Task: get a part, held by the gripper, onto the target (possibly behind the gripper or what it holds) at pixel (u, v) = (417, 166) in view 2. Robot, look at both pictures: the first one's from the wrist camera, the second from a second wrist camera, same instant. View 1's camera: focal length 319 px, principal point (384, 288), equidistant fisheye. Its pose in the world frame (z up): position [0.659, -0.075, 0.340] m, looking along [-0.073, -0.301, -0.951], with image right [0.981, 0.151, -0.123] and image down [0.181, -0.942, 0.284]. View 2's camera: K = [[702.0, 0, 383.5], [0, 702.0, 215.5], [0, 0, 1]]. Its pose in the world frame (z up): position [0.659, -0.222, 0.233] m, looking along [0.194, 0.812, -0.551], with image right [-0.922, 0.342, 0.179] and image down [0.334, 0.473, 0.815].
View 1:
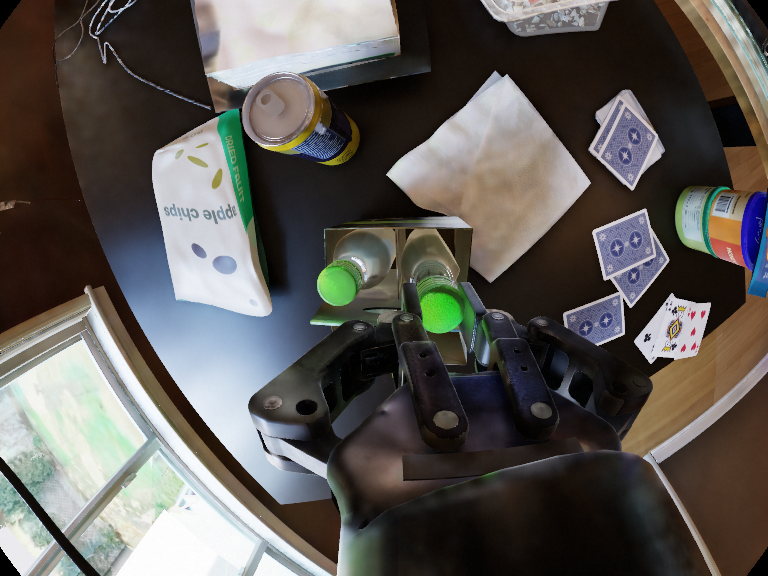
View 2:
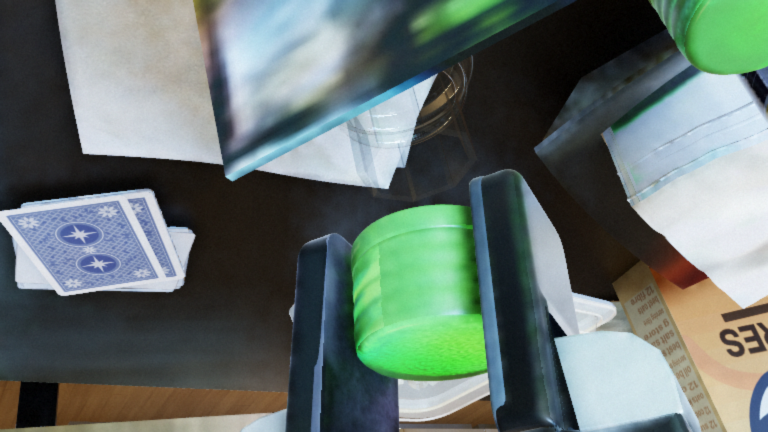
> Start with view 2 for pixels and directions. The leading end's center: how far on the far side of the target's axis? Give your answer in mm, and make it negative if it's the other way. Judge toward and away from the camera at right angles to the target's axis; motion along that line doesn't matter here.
2

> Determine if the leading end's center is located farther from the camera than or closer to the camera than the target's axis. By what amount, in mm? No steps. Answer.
2 mm farther

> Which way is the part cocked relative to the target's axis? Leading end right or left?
Right

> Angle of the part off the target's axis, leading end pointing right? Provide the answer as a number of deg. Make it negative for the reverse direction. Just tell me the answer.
8

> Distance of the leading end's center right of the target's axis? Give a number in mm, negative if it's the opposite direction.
-1

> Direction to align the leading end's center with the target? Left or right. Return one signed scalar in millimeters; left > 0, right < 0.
-1
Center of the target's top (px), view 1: (432, 291)
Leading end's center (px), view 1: (435, 298)
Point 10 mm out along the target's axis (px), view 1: (432, 297)
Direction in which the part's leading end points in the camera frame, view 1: [-0.01, -0.32, 0.95]
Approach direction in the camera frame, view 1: [0.12, -0.28, 0.95]
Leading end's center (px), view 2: (432, 248)
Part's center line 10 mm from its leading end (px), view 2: (438, 306)
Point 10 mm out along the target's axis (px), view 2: (430, 214)
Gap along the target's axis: 15 mm
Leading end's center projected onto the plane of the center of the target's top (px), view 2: (413, 172)
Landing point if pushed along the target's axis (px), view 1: (434, 290)

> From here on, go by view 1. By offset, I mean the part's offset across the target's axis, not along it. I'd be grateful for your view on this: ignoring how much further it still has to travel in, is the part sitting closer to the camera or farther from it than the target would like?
closer

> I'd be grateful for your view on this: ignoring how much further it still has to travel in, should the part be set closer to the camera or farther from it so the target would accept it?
farther
